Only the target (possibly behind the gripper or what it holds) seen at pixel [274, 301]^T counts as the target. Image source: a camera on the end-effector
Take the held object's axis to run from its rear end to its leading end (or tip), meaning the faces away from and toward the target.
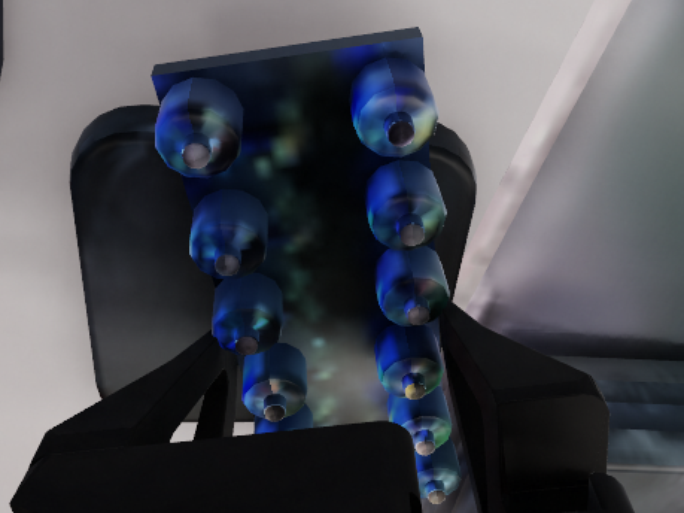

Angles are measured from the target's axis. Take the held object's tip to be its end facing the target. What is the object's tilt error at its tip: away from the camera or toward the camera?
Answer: The tip is off by 2° toward the camera.
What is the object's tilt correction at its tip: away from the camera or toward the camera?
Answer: The tip needs 2° away from the camera.
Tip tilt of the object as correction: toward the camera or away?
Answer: As correction, the tip should be tilted 2° away from the camera.
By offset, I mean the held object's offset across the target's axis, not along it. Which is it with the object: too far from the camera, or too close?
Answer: Too close to the camera, 5 mm.
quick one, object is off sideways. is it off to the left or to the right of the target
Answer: to the right
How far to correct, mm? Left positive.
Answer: 17 mm
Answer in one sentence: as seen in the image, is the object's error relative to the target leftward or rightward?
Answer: Its error is rightward.
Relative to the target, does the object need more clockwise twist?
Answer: Yes.
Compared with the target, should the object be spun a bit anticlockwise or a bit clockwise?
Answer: clockwise
